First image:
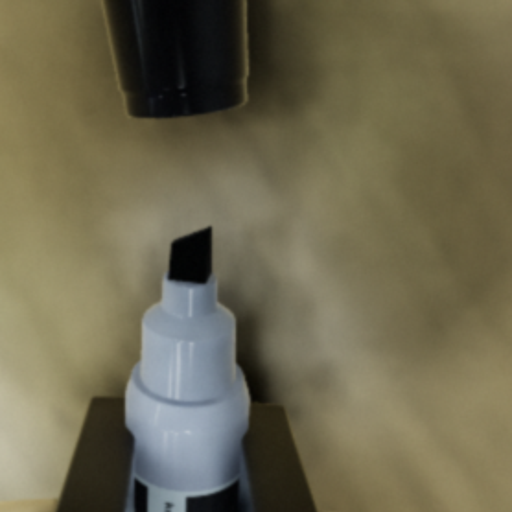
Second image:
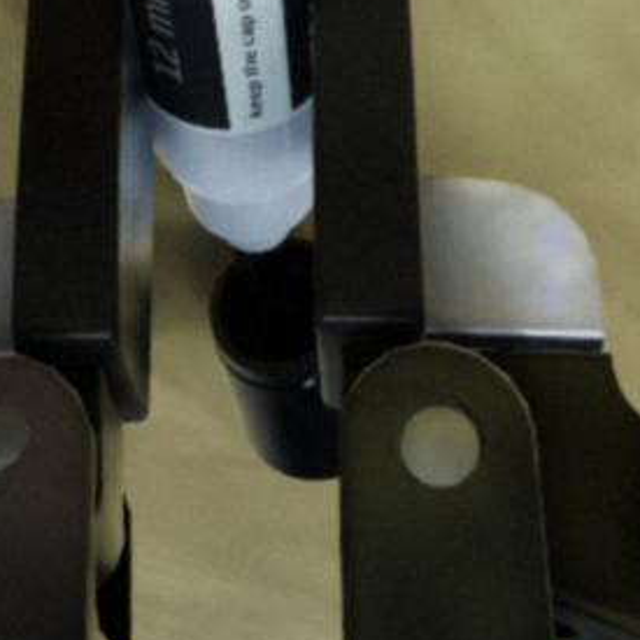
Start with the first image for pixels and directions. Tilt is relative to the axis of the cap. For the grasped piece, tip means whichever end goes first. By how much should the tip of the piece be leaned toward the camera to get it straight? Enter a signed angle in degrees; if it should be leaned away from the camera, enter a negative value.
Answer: -2.7°

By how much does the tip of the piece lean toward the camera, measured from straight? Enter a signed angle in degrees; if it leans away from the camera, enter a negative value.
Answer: 2.7°

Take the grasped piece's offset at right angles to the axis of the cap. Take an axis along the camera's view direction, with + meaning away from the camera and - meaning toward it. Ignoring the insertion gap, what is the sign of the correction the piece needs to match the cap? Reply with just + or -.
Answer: +

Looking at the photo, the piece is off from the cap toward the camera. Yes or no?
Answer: Yes

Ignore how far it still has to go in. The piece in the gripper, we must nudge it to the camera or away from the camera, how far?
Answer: Away from the camera, 3.1 mm.

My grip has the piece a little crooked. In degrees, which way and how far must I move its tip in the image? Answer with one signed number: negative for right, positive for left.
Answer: 7.7°

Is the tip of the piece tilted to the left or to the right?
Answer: The tip is tilted to the right.

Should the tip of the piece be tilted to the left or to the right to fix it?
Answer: The tip should be tilted to the left.
